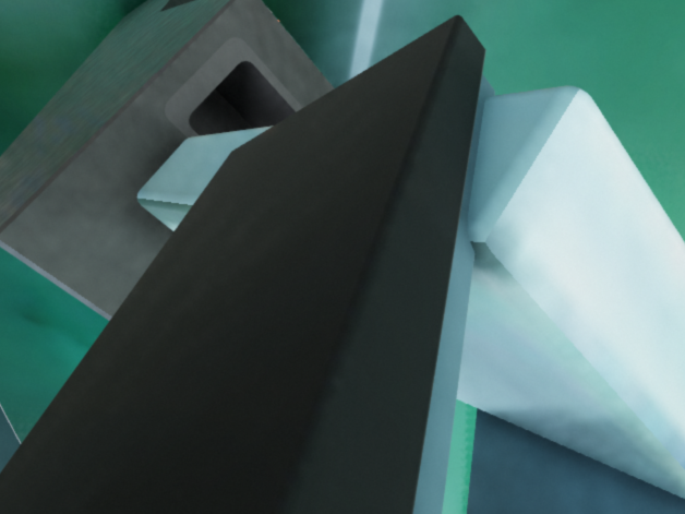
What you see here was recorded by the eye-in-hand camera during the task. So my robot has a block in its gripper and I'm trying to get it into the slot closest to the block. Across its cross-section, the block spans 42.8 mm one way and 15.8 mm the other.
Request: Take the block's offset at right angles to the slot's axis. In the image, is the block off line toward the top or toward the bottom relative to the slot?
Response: Toward the bottom

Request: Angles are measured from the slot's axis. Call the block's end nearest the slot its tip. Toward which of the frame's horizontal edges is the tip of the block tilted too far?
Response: Toward the bottom edge

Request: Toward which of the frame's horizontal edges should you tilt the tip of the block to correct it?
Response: Toward the top edge

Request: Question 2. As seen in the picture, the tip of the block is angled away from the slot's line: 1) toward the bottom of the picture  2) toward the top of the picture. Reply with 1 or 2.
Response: 1

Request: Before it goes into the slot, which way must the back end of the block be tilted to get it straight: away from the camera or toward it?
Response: The back end must be tilted 3° away from the camera.

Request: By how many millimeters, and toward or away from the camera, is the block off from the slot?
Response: 7.8 mm toward the camera.

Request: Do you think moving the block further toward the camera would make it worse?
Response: Yes
